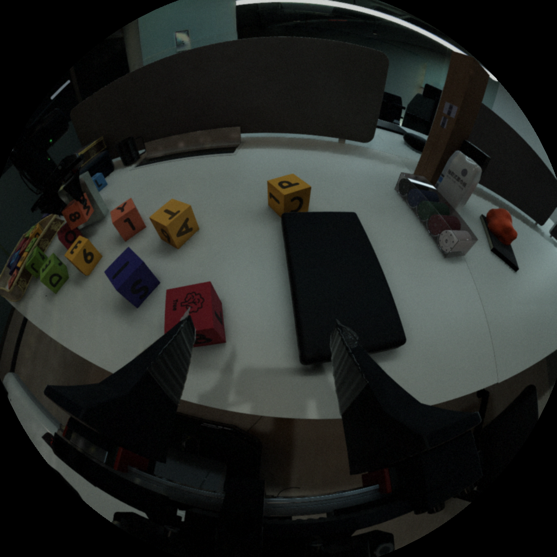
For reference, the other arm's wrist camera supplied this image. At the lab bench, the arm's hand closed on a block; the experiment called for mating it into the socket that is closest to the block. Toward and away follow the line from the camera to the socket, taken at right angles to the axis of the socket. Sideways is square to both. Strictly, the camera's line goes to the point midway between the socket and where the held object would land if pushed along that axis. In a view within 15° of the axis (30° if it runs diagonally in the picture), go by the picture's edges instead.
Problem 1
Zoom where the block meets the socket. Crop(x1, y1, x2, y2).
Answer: crop(50, 130, 150, 230)
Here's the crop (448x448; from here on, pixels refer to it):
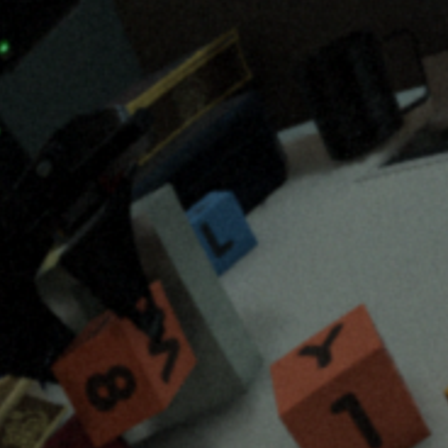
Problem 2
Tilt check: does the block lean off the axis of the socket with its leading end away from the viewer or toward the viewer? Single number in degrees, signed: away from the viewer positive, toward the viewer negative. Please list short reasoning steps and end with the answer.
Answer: Leading end at (143, 341)
30 mm back along its center line: (121, 368)
If it were straight, that would be at (119, 378)
The difference has a component of 8.2 px toward the viewer
At about 1.44 px/mm, that's 8.2 / 1.44 = 5.7 mm
Its back end leans asin(5.7 / 30) = 11° that way, so its leading end points away from the viewer
Answer: 11
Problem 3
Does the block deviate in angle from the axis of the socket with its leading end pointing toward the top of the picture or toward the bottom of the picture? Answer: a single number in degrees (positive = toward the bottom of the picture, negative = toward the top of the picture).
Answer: 4
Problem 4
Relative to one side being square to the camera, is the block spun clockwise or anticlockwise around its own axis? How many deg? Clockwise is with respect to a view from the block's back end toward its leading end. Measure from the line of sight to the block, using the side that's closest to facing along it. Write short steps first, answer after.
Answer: Across its leading end, its midline runs from (123, 300) to (163, 380)
Square to the camera, that would run from (113, 309) to (173, 371)
So it's rolled about 19° clockwise
Answer: clockwise, 19°
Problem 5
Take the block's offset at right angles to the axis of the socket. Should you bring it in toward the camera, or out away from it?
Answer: Out away from it
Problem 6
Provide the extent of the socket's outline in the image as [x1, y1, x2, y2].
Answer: [68, 252, 173, 359]
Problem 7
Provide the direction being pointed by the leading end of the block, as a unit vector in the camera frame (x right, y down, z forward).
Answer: [-0.39, -0.69, 0.61]
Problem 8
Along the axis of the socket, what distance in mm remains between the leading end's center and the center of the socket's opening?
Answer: 16.4 mm
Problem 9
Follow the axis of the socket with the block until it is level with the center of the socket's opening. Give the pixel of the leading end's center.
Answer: (155, 322)
